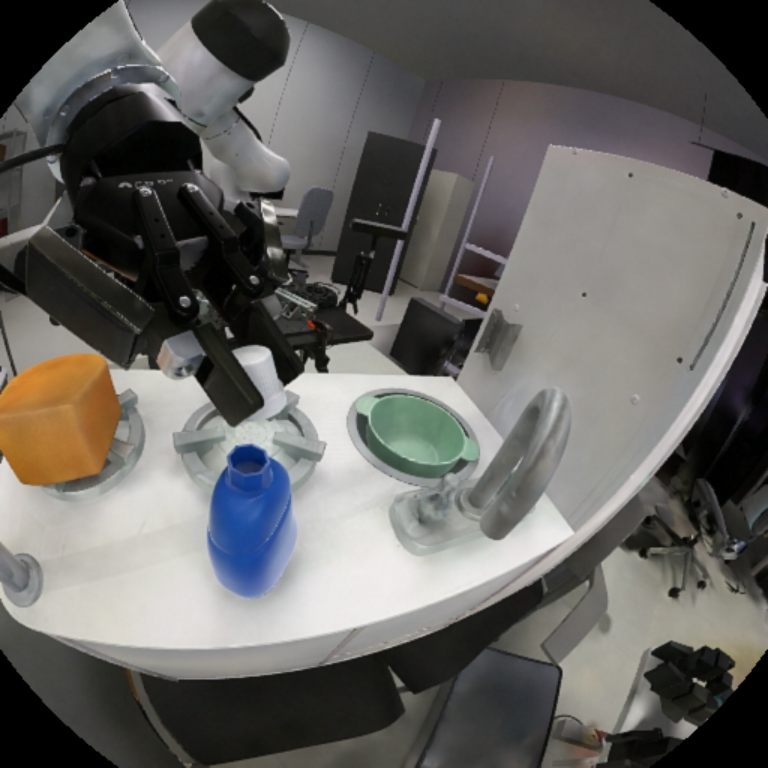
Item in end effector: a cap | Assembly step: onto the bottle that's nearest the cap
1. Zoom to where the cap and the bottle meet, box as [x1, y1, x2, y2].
[140, 290, 360, 510]
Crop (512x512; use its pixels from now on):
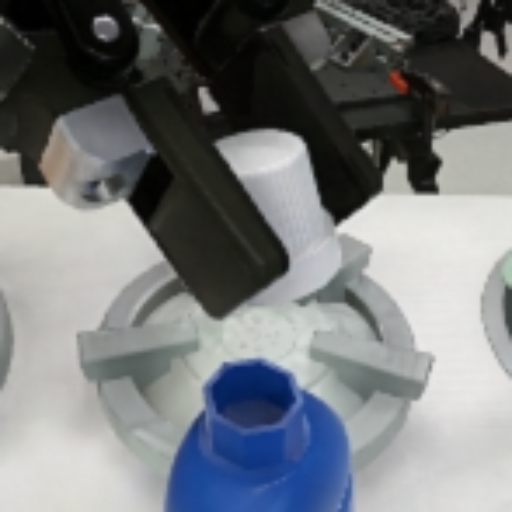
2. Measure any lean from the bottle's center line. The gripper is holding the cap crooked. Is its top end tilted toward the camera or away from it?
away
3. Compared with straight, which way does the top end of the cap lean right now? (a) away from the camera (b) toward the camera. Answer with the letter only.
a
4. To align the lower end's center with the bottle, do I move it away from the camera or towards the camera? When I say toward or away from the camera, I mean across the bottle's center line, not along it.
towards
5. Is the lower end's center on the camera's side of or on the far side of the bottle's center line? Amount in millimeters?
11.2 mm to the far side
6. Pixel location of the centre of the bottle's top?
[252, 394]
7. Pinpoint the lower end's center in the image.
[275, 267]
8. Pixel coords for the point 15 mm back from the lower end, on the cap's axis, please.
[260, 194]
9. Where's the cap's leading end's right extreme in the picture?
[341, 257]
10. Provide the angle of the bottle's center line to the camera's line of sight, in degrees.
41
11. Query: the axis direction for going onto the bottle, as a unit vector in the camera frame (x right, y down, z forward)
[-0.27, 0.81, 0.52]
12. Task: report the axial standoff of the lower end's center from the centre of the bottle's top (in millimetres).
22.4
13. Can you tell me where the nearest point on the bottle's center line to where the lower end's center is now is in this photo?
[251, 307]
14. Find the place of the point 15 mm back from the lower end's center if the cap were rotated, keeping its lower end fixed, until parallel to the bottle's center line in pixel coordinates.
[278, 199]
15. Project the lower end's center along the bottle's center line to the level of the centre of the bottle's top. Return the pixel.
[272, 353]
